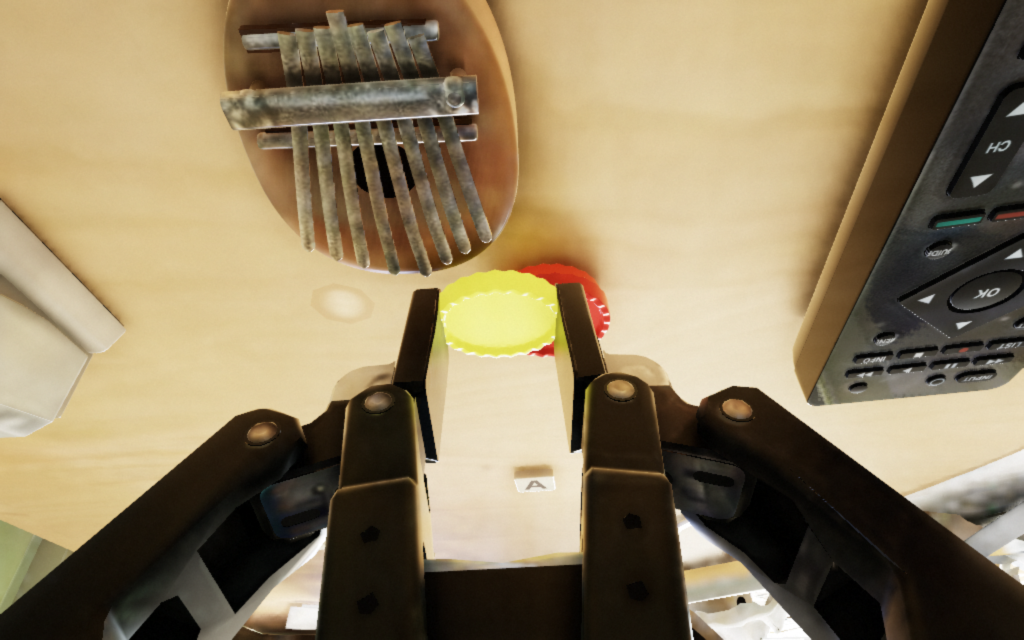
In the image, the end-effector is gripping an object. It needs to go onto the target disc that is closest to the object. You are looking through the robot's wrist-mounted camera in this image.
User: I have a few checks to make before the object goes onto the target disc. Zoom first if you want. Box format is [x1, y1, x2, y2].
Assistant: [230, 60, 620, 450]
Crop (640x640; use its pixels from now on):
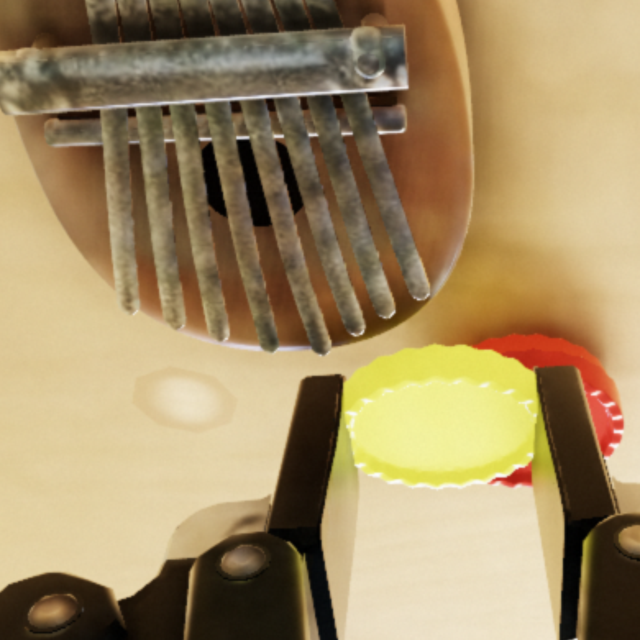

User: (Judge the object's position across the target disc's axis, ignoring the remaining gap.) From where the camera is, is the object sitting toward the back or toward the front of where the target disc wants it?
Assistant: front

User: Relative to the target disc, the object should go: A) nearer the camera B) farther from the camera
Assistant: B

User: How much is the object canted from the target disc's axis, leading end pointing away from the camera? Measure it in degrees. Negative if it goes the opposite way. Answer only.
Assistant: -6

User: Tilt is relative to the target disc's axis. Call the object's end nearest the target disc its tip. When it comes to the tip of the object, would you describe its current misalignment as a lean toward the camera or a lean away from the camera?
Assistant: Toward
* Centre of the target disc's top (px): (529, 436)
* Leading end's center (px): (441, 405)
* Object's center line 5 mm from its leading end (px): (442, 433)
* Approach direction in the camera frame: [-0.02, -0.80, 0.61]

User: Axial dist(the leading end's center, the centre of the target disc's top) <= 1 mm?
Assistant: No
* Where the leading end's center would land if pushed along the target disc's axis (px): (441, 379)
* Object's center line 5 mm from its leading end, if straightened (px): (442, 431)
